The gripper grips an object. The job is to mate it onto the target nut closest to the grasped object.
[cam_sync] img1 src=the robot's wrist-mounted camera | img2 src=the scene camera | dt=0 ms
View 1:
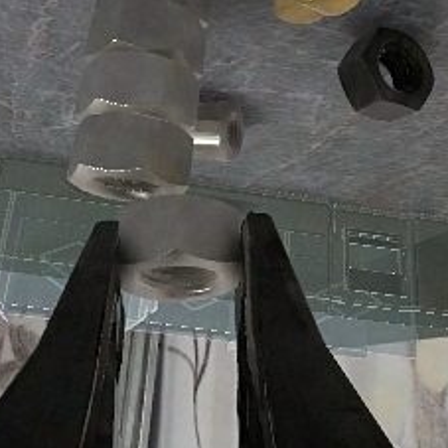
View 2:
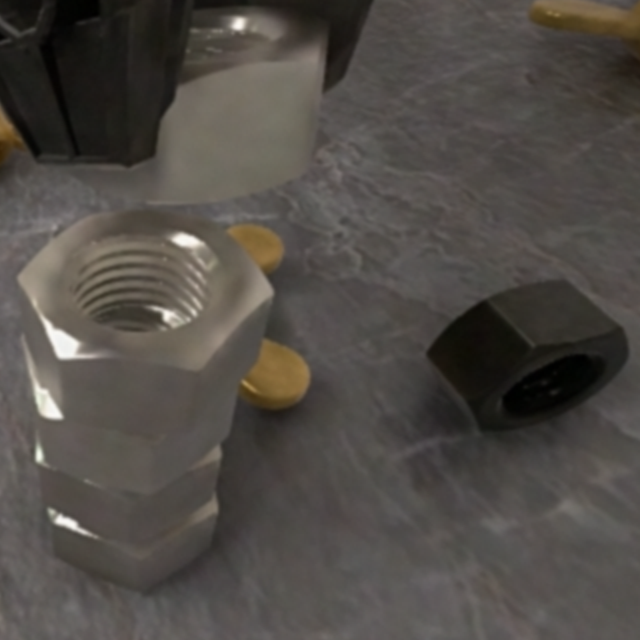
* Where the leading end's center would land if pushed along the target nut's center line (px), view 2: x=186, y=205
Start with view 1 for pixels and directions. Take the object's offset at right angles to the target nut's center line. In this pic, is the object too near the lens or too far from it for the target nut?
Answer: Too near
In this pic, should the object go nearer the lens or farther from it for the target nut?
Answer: Farther
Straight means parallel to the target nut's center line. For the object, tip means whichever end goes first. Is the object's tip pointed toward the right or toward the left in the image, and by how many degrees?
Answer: Toward the left, 5.7°
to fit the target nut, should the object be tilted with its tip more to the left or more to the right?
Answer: right
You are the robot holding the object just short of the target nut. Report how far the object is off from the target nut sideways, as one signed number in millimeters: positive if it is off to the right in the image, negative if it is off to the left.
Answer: +11.3 mm
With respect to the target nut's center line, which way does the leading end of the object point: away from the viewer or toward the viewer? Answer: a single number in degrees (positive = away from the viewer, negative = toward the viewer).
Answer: 12.0
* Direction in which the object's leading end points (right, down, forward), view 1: [-0.02, -0.80, 0.60]
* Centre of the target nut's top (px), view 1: x=126, y=189
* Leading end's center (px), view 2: x=191, y=160
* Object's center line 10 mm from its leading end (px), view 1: x=178, y=267
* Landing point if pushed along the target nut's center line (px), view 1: x=181, y=189
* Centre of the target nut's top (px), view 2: x=140, y=273
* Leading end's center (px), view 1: x=178, y=218
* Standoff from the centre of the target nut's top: 6.1 mm
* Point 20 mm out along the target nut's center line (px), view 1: x=111, y=287
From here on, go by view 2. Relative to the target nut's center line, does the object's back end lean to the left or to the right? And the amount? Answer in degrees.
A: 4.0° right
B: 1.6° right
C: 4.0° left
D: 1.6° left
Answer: C
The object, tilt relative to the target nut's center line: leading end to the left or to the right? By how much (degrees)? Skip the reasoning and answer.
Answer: 4.0° right
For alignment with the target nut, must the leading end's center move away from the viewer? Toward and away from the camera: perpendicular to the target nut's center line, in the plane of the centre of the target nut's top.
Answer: No
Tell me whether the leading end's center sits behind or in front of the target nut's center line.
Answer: Behind
